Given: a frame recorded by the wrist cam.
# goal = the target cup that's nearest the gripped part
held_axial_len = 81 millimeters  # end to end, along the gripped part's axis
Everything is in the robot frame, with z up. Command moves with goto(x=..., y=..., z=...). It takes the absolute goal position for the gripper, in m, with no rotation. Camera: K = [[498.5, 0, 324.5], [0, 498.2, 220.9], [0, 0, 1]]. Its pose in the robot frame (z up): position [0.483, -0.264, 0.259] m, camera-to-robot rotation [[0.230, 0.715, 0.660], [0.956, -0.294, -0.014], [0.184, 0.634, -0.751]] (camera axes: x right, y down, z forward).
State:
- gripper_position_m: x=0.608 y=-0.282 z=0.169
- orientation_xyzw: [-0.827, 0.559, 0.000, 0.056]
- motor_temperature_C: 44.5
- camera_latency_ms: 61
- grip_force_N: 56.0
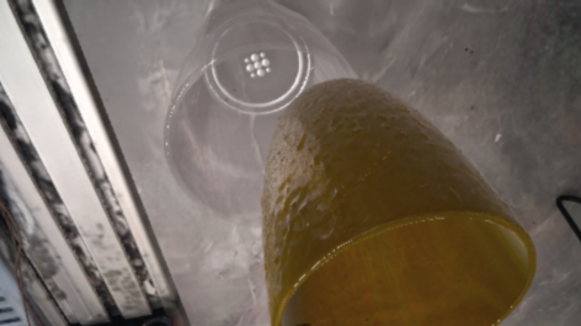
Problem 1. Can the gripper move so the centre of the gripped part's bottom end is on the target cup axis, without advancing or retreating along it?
goto(x=0.610, y=-0.306, z=0.169)
